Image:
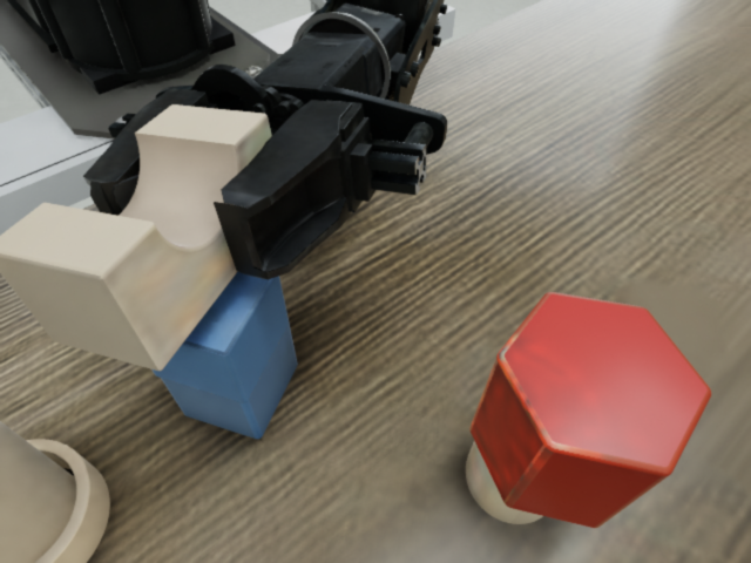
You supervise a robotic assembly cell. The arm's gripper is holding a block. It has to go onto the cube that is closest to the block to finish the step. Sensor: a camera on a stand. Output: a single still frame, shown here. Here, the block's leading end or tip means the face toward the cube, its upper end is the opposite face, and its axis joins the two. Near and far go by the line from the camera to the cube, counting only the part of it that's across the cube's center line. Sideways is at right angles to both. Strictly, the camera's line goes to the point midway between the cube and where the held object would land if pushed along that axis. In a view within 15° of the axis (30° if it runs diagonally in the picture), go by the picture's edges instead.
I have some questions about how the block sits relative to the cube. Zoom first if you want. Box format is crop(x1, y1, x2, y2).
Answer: crop(0, 180, 320, 500)
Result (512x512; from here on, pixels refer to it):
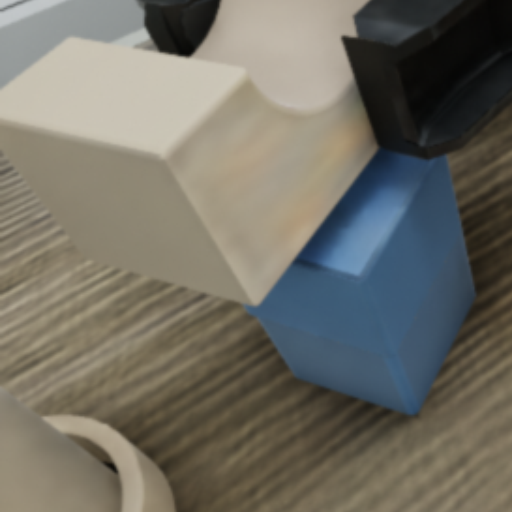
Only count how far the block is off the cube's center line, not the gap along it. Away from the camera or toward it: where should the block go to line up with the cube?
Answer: Toward it
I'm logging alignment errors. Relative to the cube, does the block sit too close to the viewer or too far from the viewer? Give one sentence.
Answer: It sits too far from the viewer.
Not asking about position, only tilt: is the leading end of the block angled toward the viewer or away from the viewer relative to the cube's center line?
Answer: toward
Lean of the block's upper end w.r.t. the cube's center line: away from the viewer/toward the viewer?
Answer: away
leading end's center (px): [296, 140]
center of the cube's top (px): [325, 184]
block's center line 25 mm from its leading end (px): [237, 9]
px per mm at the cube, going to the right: 6.4
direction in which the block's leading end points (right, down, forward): [0.08, 0.72, 0.69]
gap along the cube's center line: 6 mm
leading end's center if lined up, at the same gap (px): [315, 161]
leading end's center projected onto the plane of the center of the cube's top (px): [305, 163]
